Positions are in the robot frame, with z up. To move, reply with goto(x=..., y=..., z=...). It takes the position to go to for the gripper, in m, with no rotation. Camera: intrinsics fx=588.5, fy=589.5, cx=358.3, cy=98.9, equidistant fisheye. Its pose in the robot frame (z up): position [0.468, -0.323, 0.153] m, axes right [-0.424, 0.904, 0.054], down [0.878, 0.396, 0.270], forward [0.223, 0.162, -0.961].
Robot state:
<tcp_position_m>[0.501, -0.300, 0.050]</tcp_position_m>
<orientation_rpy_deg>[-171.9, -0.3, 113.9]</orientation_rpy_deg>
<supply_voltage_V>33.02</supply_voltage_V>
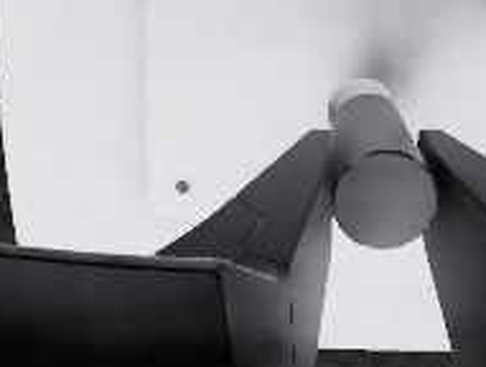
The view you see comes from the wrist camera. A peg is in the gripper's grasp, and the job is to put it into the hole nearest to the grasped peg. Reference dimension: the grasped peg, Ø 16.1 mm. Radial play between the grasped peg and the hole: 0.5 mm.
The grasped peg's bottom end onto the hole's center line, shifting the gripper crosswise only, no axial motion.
goto(x=0.501, y=-0.301, z=0.050)
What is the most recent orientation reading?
[-171.9, -0.3, 113.9]
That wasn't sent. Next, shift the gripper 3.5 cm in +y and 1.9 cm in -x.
goto(x=0.482, y=-0.265, z=0.050)
